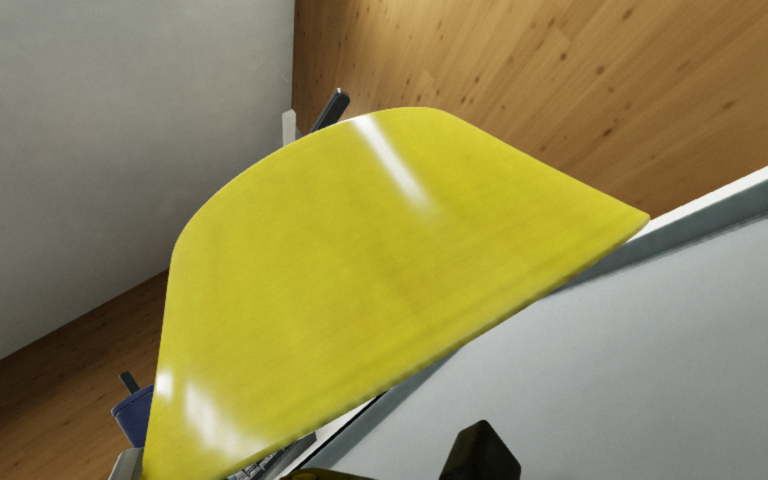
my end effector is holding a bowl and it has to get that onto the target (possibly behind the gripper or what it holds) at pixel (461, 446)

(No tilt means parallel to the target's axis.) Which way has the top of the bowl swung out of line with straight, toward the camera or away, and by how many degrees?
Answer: Away from the camera, 3°

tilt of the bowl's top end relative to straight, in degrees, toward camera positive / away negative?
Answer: -3°

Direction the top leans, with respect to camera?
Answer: Away from the camera.

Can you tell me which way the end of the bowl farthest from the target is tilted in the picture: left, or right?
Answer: Right

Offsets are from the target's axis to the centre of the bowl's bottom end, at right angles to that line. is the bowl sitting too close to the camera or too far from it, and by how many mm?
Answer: too close to the camera, 3 mm

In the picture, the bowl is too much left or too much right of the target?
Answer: Too much right
